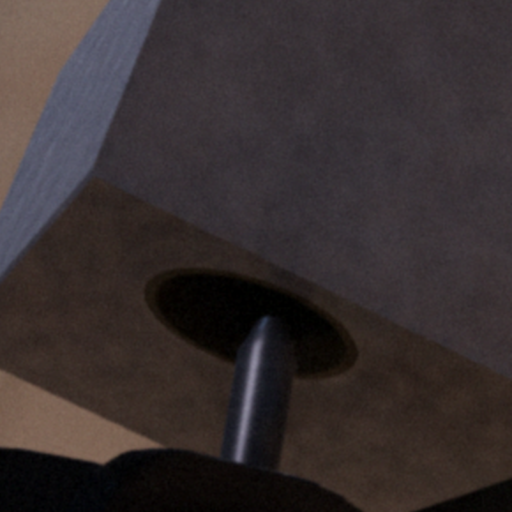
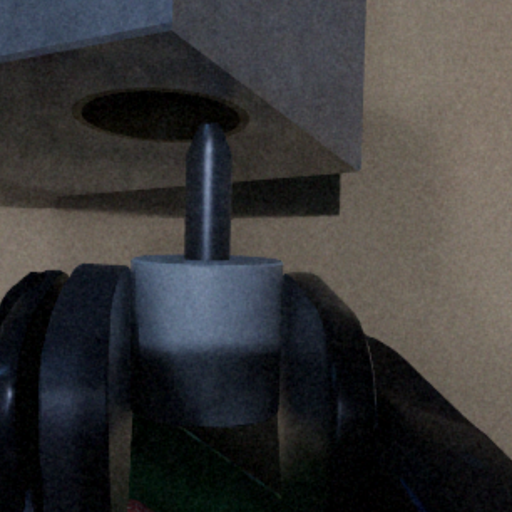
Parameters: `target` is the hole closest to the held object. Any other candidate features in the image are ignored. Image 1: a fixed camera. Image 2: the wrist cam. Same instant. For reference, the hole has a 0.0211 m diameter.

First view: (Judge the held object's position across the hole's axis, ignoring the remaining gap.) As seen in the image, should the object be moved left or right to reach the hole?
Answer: Left
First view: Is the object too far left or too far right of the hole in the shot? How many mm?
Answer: Right, 2 mm
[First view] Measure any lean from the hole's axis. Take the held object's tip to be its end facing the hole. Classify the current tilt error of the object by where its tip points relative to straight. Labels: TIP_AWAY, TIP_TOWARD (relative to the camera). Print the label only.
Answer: TIP_TOWARD
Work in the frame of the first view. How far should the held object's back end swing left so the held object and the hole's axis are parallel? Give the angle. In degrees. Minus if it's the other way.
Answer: 9
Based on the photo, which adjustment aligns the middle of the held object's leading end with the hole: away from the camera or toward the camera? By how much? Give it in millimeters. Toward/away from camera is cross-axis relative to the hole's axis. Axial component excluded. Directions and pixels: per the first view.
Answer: Away, 7 mm
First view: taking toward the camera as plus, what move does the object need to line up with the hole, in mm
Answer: -7 mm
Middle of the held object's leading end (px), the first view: (273, 318)
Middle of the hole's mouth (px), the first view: (249, 325)
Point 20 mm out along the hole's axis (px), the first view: (190, 494)
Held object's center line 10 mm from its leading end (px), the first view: (257, 412)
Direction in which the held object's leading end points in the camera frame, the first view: [0.20, -0.94, 0.28]
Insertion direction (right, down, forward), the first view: [0.36, -0.85, 0.38]
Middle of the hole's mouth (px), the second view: (160, 118)
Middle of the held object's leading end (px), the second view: (209, 123)
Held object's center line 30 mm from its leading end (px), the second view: (205, 353)
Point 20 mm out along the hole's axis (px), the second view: (154, 267)
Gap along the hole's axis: 2 mm
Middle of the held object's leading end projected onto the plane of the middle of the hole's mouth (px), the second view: (210, 111)
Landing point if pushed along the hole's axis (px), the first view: (277, 306)
